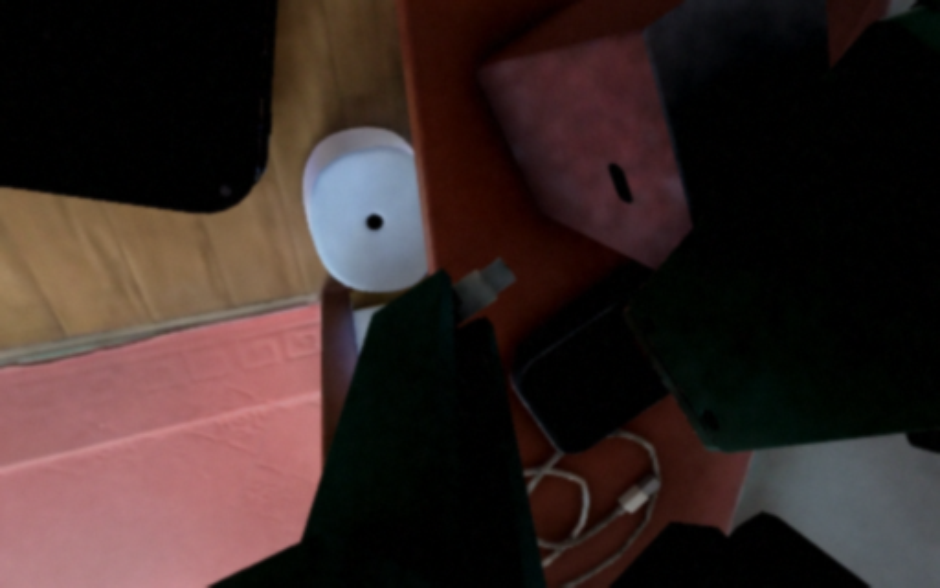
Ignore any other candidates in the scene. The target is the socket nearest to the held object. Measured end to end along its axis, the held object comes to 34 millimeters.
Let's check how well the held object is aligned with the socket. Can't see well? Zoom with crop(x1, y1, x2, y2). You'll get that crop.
crop(450, 90, 690, 330)
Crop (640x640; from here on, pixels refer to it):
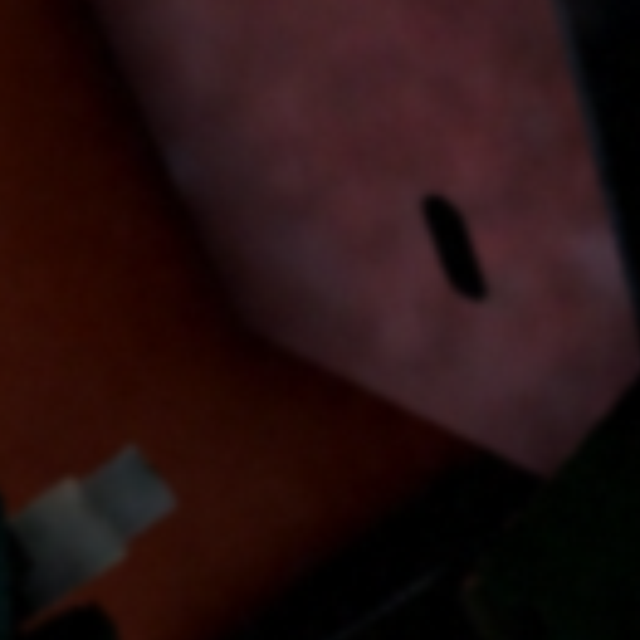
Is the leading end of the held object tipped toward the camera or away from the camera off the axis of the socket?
Toward
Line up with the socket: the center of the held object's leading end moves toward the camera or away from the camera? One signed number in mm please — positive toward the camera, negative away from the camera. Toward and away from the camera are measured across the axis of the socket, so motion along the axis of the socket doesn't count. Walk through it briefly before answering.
Leading end at [156, 474], socket at [454, 249]
Gap along the axis ≈ 35.3 mm
Pushed straight in, it lands at [446, 275]
Its miss has a component of 21.6 px away from the camera
Scale that way ≈ 4.8 px/mm
Offset = 21.6 / 4.8 = 4.5 mm
=> +4.5
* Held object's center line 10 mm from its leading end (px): [75, 531]
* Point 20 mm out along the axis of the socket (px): [284, 365]
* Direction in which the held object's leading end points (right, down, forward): [0.80, -0.56, -0.19]
